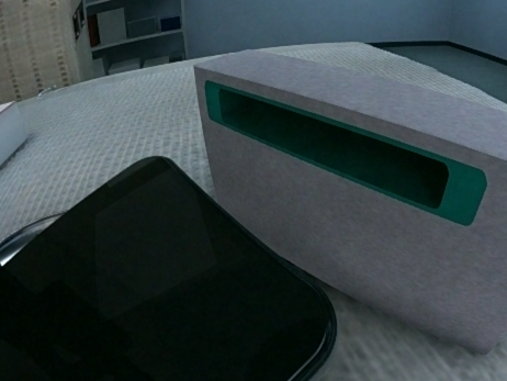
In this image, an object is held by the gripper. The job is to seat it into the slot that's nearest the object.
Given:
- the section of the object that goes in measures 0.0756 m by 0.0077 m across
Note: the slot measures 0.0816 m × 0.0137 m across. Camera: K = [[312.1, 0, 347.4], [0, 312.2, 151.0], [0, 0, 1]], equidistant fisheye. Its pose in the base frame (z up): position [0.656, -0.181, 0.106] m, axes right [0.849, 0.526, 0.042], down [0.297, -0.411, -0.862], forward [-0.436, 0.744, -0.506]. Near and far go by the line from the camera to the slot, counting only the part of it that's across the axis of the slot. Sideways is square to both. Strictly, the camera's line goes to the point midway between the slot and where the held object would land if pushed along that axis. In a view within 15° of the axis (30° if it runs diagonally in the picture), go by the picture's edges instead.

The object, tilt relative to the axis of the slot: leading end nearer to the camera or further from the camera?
Nearer

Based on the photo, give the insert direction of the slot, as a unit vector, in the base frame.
[0.00, 1.00, 0.00]

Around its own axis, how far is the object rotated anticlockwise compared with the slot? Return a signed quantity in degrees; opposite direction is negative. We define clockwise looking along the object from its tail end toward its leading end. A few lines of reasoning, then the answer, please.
Across its leading end, its midline runs from (169, 159) to (339, 304)
Matched to the slot, that would run from (168, 158) to (340, 305)
So it's rolled about 1° anticlockwise
Answer: 1

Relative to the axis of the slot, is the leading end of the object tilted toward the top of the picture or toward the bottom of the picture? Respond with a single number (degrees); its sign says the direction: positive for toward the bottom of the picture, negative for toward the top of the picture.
-3

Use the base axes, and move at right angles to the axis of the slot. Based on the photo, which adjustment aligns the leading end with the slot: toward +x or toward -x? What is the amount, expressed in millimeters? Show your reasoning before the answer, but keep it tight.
Move toward the bottom of the picture ≈ -5.0 mm, along [0.67, 0.00, -0.74]
Move further from the camera ≈ -0.8 mm, along [-0.74, 0.00, -0.67]
x: -5.0 × 0.67 + -0.8 × -0.74 = -2.8 mm
Answer: -x, 2.8 mm

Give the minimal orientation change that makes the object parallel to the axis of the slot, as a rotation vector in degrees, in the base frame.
[-11, 0, 7]

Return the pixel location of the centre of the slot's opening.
(306, 137)

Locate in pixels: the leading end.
(226, 215)

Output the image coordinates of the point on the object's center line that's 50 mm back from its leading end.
(65, 349)

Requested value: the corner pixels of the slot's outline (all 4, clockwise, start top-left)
(217, 87), (451, 165), (438, 211), (222, 121)

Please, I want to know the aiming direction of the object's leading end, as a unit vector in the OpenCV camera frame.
[0.62, -0.53, 0.58]

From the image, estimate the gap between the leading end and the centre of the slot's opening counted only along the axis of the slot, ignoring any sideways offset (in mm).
32.9 mm

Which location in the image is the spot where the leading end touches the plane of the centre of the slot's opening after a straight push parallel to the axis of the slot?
(314, 153)

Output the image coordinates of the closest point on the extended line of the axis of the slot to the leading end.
(215, 195)
